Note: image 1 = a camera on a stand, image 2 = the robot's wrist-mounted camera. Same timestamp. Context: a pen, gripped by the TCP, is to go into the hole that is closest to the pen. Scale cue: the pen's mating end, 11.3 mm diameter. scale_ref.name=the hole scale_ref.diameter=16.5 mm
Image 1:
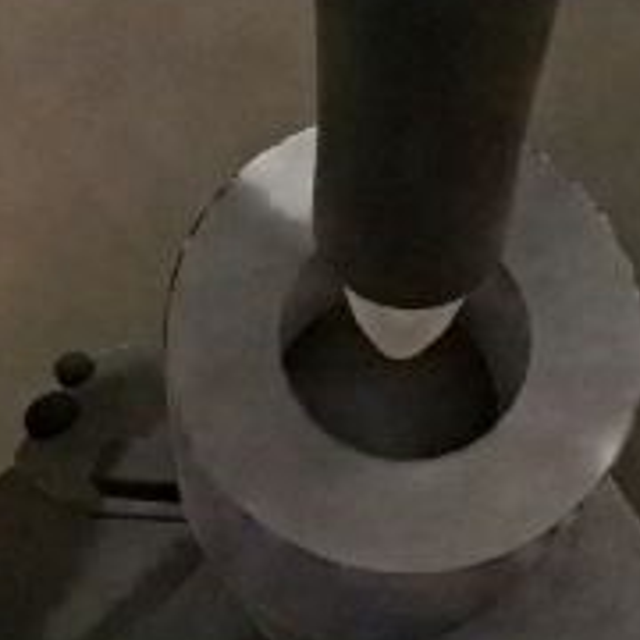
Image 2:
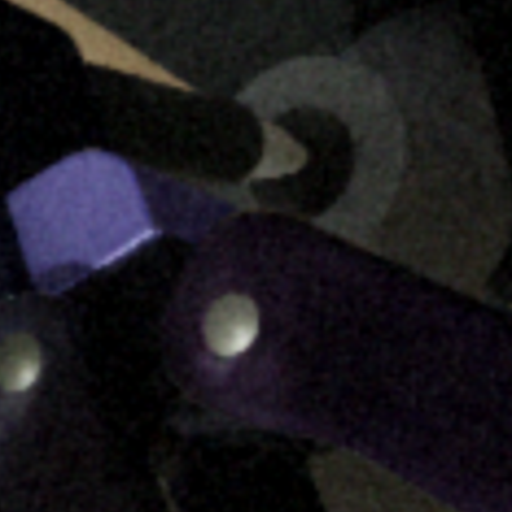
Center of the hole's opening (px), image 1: (404, 337)
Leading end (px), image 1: (400, 332)
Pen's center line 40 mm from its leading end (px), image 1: (424, 27)
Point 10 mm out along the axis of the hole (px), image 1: (417, 295)
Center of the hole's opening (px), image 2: (300, 163)
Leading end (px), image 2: (295, 158)
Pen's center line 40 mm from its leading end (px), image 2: (125, 119)
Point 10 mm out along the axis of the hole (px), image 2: (262, 146)
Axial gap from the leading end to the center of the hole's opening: 2 mm
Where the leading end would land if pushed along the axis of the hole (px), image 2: (303, 161)
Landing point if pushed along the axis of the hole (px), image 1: (398, 341)
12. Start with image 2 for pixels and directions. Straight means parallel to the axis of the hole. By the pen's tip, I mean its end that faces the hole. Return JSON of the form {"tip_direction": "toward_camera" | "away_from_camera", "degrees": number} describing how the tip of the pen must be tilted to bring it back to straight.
{"tip_direction": "toward_camera", "degrees": 4}
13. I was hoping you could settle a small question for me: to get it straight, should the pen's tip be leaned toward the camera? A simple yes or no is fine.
Yes
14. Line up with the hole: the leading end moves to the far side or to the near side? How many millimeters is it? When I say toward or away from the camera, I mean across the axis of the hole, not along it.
0 mm
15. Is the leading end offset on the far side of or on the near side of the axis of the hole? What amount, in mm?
0 mm
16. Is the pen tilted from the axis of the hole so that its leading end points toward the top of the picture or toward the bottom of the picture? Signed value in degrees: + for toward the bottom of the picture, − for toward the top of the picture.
-6
